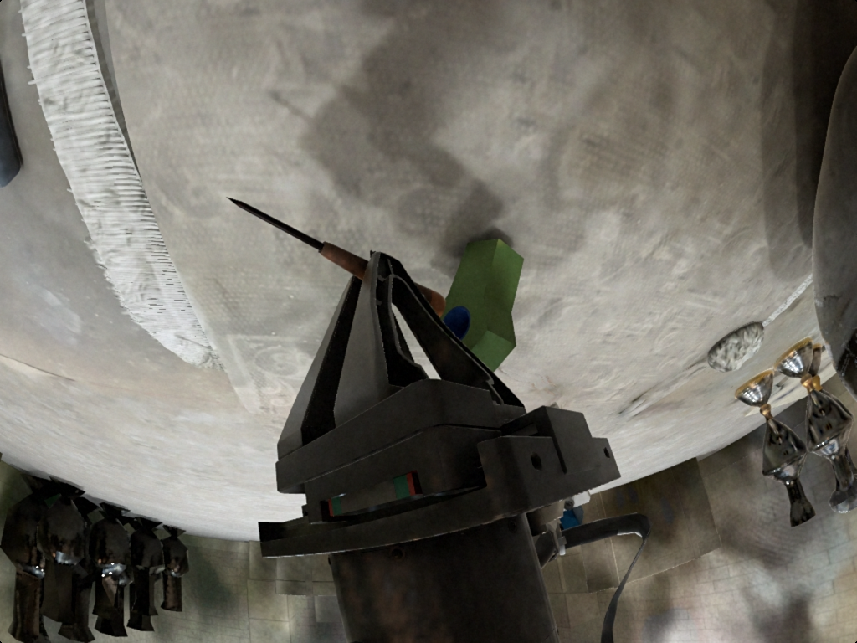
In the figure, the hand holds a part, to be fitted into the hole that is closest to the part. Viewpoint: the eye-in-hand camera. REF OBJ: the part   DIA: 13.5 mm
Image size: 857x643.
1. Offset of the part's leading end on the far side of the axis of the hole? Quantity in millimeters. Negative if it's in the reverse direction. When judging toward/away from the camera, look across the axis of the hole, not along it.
-4

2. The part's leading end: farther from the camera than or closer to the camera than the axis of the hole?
closer
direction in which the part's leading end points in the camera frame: [0.69, 0.35, 0.63]
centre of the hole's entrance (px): (454, 325)
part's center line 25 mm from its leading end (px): (397, 287)
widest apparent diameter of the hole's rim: 37 px
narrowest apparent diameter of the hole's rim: 24 px
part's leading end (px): (438, 309)

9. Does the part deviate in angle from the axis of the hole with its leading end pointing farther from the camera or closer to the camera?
farther

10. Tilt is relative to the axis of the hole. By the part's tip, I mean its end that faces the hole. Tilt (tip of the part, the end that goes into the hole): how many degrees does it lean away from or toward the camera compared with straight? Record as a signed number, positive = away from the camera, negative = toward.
3°
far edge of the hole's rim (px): (444, 320)

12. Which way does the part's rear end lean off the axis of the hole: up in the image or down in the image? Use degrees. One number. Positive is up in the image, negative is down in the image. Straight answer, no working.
1

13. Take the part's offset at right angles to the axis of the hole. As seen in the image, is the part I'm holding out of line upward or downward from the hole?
upward

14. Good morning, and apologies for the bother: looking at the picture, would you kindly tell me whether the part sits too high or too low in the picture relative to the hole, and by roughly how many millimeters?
Too high, by 3 mm
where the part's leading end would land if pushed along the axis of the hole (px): (462, 322)
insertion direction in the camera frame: [0.73, 0.35, 0.58]
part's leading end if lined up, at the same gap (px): (430, 313)
